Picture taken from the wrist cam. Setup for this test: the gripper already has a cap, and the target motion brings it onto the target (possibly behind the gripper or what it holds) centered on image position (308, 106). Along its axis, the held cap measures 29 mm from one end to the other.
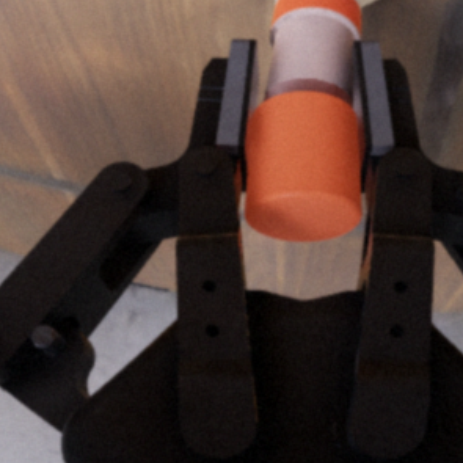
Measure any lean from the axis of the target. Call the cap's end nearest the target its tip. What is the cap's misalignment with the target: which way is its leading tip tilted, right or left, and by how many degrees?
Left, 4.8 degrees
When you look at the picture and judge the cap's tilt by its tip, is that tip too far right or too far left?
The tip is too far left.
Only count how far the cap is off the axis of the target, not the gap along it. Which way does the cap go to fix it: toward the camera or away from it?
Away from the camera, 1.6 mm.
